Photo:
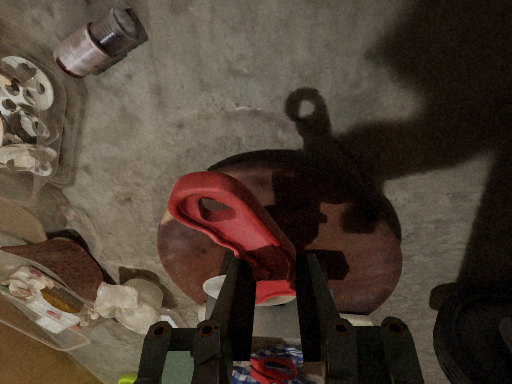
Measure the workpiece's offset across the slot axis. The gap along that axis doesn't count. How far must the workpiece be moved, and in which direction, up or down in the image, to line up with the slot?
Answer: 2 mm up

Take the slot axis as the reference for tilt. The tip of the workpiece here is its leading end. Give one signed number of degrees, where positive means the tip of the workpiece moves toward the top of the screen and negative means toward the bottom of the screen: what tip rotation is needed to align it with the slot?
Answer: 15
